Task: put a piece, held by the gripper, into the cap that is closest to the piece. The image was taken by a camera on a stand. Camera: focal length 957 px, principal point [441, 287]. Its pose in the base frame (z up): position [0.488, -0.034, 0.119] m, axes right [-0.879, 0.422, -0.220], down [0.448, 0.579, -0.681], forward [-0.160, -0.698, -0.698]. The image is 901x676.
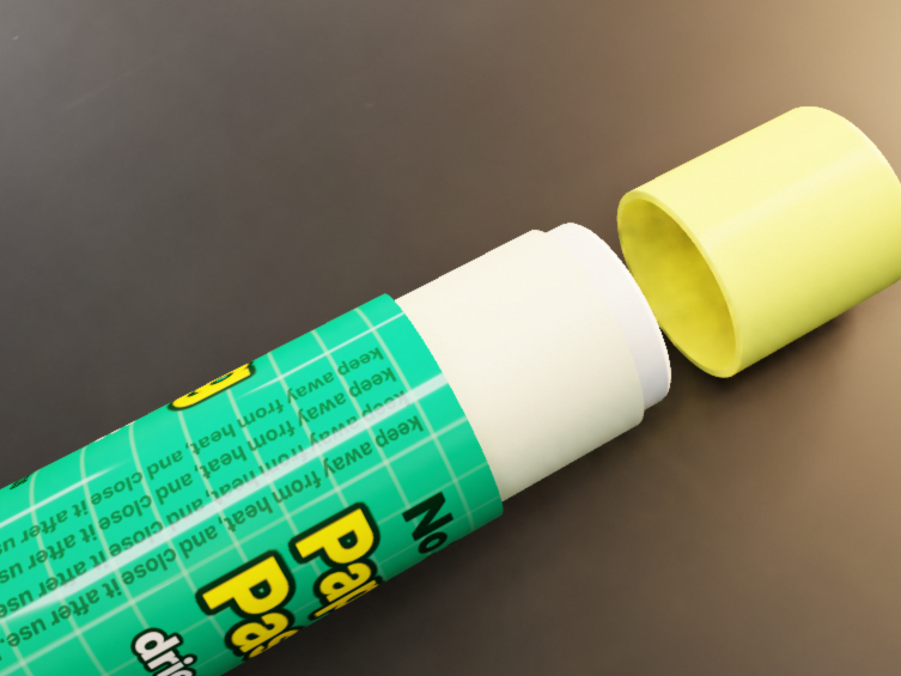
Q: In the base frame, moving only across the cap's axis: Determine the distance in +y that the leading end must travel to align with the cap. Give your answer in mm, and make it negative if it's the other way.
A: -10.2
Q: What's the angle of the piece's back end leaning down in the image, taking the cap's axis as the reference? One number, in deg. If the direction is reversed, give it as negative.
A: 0
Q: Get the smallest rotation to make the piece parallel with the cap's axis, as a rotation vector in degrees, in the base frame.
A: [0, 1, -1]
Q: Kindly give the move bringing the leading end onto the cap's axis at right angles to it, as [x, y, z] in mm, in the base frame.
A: [0.0, -10.2, -14.2]
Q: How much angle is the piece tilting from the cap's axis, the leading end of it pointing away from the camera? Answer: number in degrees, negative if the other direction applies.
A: 1
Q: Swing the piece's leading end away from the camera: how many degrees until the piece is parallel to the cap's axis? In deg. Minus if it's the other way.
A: -1
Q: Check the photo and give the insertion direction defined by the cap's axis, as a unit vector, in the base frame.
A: [-1.00, 0.00, 0.00]
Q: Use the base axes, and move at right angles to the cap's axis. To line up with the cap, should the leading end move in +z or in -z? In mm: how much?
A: 14.2 mm -z
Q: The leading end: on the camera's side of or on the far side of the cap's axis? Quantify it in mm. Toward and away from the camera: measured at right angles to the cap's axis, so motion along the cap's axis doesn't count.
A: 17.4 mm to the camera's side
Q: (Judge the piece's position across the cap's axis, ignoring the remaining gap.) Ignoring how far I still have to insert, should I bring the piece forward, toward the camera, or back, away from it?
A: I should bring it back.
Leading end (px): [613, 310]
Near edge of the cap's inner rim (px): [709, 267]
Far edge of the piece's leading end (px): [587, 324]
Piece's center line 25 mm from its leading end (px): [437, 405]
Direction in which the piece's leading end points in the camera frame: [0.87, -0.45, 0.18]
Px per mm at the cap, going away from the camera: 2.6
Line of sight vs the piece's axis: 71°
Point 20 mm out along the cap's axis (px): [555, 349]
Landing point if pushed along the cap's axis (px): [716, 255]
